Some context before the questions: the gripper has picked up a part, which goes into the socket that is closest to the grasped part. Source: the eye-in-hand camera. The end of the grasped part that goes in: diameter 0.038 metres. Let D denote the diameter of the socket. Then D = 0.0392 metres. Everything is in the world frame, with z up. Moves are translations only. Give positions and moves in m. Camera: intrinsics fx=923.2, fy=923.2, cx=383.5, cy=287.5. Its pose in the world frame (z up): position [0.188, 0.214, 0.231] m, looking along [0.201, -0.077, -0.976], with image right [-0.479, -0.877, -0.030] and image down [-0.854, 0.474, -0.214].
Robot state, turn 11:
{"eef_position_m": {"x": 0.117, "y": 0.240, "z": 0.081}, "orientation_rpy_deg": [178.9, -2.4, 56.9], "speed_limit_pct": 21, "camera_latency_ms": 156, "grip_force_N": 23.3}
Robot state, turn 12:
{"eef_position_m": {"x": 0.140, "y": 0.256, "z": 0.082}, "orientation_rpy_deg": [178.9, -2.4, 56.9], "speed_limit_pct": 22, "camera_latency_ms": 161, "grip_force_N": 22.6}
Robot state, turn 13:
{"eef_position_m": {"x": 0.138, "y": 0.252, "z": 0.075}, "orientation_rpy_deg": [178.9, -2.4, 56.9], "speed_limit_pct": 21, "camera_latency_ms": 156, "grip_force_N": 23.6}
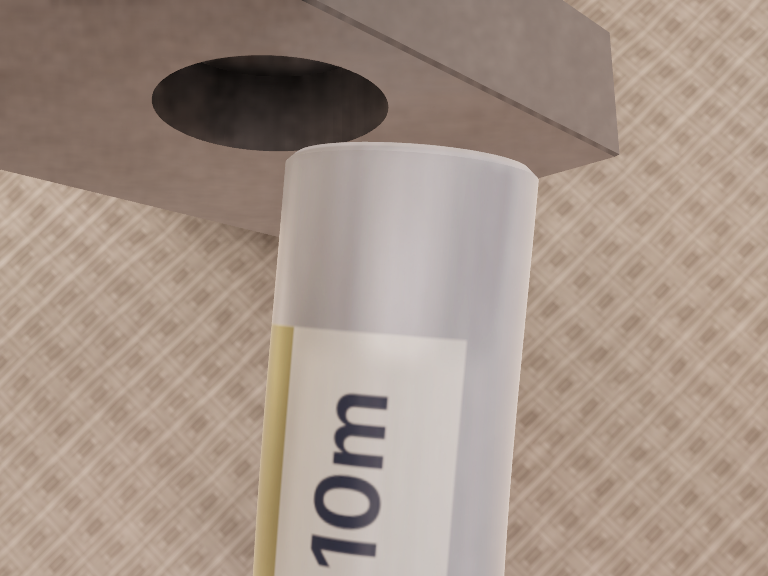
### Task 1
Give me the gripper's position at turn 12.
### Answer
{"x": 0.140, "y": 0.256, "z": 0.082}

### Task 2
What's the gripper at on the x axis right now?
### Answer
0.138
